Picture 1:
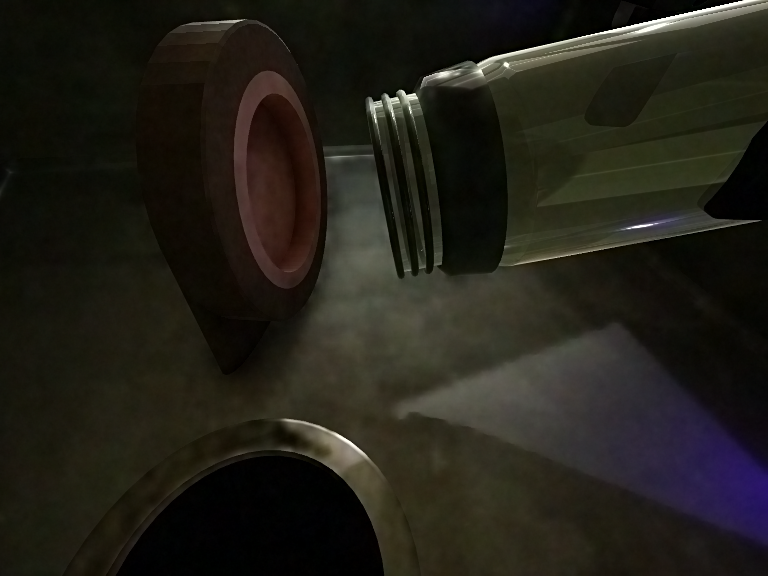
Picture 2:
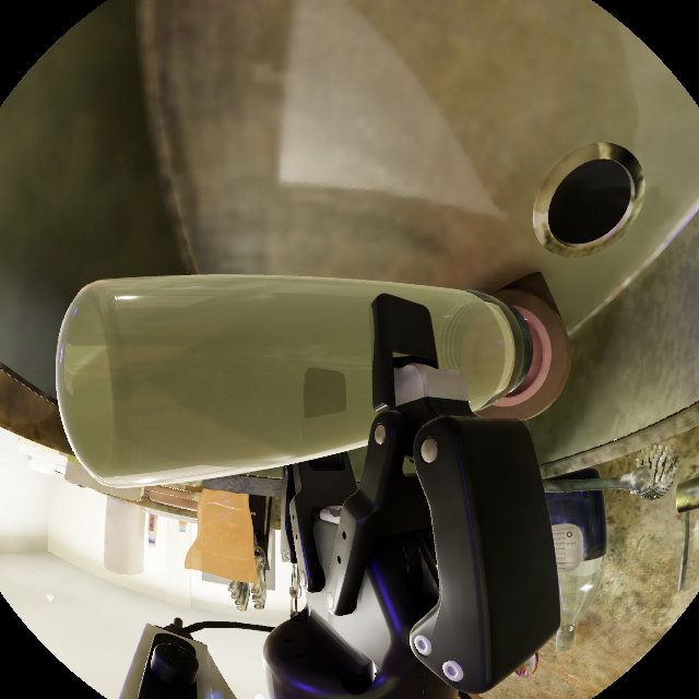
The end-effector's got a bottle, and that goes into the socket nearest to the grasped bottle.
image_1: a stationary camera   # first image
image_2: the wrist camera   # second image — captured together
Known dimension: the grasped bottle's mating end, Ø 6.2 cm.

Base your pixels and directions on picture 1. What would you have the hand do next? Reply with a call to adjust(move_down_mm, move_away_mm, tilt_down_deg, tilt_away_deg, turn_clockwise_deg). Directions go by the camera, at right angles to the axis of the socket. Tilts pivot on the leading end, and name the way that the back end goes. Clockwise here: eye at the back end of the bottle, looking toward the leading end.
adjust(-1.9, 5.7, 11, -6, 0)
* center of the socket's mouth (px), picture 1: (290, 189)
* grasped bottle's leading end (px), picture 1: (382, 195)
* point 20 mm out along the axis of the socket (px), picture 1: (340, 189)
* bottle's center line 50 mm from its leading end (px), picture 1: (522, 167)
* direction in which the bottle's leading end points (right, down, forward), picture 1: [-0.98, 0.18, 0.06]
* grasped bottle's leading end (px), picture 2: (491, 347)
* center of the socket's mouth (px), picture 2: (503, 355)
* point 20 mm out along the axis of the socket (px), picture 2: (493, 352)
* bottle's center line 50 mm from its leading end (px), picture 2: (440, 353)
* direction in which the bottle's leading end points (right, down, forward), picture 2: [0.86, -0.06, 0.50]
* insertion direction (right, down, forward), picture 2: [0.78, 0.11, 0.61]
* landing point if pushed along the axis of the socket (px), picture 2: (510, 353)
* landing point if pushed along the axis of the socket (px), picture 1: (284, 194)
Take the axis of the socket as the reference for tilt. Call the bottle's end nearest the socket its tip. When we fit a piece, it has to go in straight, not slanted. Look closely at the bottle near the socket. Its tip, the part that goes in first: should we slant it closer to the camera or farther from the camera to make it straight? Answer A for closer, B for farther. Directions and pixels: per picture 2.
B
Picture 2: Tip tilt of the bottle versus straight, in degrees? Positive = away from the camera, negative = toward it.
-5.1°
